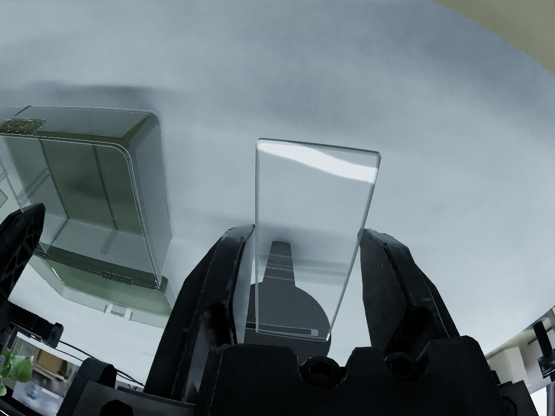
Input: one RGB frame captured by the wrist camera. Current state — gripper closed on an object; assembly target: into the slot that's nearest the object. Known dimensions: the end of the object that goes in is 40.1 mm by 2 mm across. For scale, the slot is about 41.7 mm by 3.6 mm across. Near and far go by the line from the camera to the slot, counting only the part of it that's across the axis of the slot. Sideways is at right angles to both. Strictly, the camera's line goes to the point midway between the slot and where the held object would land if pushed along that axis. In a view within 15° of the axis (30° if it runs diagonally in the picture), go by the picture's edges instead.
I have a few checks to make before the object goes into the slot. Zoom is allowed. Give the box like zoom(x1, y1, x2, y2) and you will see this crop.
zoom(190, 80, 520, 410)
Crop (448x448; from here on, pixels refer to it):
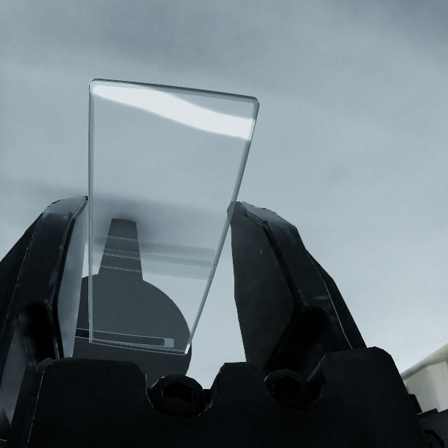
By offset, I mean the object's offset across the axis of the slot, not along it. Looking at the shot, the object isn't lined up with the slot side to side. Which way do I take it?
Left
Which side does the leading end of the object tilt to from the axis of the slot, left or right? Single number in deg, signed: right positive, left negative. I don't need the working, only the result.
+11
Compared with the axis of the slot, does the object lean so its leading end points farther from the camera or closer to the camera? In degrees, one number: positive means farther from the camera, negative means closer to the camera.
-5
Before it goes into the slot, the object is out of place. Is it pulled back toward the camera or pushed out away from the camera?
Pulled back
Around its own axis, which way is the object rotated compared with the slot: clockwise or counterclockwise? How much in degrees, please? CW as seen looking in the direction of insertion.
7 degrees clockwise
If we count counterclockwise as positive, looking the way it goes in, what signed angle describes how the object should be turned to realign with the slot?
7°
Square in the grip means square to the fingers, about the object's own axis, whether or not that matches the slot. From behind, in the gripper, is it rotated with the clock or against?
with
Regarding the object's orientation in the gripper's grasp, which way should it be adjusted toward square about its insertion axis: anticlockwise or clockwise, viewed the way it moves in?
Anticlockwise
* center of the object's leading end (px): [138, 348]
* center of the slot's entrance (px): [117, 337]
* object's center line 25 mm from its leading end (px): [143, 313]
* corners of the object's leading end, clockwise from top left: [91, 339], [185, 351], [185, 355], [90, 343]
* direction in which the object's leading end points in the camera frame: [-0.05, 0.84, 0.54]
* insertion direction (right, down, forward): [-0.17, 0.73, 0.66]
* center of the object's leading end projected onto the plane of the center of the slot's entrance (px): [135, 352]
